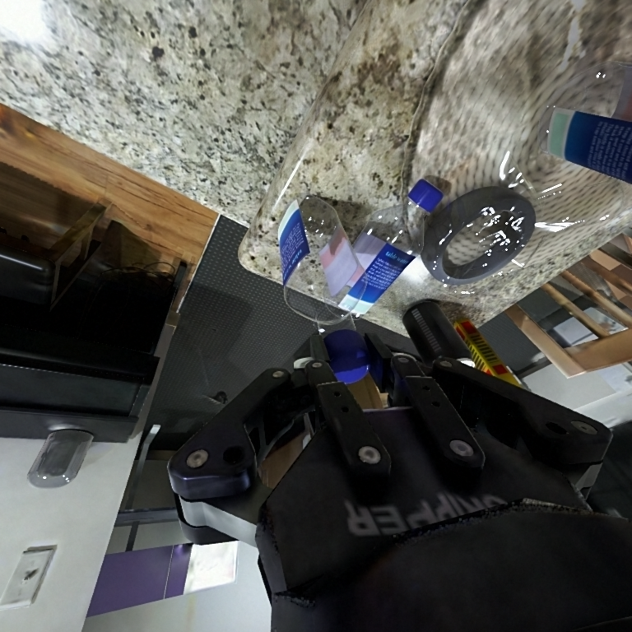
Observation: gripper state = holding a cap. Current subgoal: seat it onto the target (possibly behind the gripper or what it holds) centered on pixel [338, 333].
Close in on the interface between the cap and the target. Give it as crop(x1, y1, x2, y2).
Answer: crop(280, 300, 380, 400)
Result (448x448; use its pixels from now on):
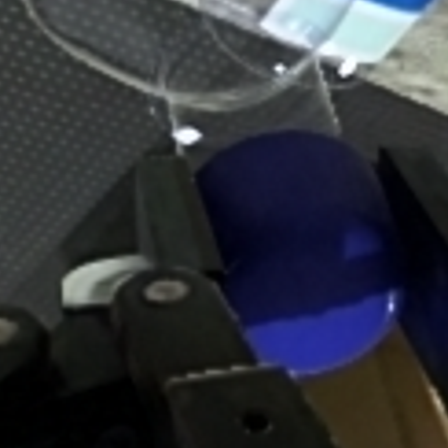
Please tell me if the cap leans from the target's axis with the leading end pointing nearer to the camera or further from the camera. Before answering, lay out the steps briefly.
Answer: Leading end at [278, 213]
20 mm back along its center line: [305, 310]
If it were straight, that would be at [310, 330]
The difference has a component of 17.0 px nearer to the camera
At about 3.69 px/mm, that's 17.0 / 3.69 = 4.6 mm
Its back end leans asin(4.6 / 20) = 13° that way, so its leading end points further from the camera
Answer: further
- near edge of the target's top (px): [246, 97]
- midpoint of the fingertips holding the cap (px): [280, 210]
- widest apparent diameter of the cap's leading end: 209 px
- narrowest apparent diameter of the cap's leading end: 157 px
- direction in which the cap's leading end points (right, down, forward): [-0.10, -0.55, 0.83]
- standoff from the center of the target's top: 12.3 mm
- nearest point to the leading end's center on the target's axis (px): [278, 212]
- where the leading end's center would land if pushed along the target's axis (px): [260, 149]
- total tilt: 13 degrees
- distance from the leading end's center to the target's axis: 0.3 mm
